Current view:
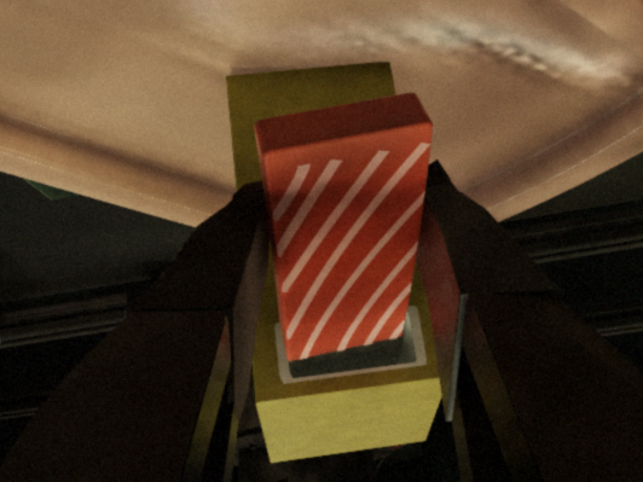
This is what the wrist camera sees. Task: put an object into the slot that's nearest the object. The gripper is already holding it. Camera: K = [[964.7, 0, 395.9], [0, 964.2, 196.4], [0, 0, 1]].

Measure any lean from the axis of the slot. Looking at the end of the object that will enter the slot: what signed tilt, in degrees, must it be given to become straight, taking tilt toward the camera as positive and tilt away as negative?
-2.2°

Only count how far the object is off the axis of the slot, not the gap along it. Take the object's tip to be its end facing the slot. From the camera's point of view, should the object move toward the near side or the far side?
Toward the near side.

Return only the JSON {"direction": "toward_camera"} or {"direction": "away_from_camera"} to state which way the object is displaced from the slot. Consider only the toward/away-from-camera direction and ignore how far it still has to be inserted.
{"direction": "away_from_camera"}

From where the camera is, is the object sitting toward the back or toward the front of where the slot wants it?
back

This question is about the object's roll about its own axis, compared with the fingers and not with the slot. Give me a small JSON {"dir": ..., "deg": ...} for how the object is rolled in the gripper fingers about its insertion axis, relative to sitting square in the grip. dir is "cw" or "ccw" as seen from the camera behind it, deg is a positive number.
{"dir": "ccw", "deg": 12.3}

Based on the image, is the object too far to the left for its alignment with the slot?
Yes

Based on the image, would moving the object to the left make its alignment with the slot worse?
Yes

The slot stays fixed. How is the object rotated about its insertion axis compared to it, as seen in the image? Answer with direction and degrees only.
counterclockwise 5.5 degrees

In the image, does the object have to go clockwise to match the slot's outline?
Yes.

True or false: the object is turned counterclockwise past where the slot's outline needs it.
True
